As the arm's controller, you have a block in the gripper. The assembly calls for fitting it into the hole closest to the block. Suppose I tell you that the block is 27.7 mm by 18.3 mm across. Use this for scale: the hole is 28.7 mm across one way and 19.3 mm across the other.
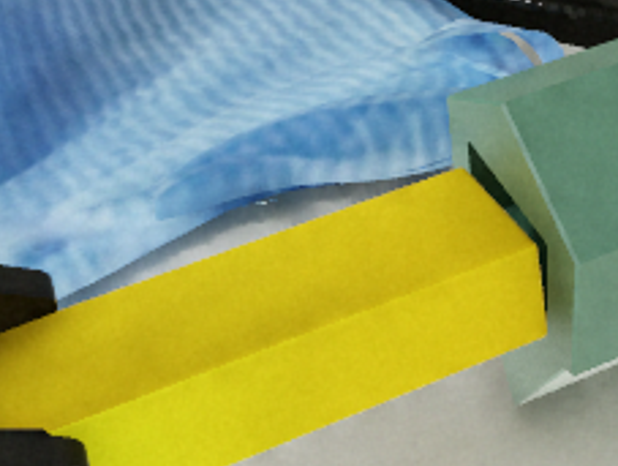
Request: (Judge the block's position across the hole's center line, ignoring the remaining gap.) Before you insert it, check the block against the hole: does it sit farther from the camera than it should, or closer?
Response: Closer
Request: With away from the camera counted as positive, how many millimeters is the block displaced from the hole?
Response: -4 mm
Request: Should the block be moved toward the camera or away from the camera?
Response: away from the camera
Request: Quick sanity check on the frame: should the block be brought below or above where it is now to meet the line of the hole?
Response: Above
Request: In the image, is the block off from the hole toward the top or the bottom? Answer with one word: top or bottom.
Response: bottom
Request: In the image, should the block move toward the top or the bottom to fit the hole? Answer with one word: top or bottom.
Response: top
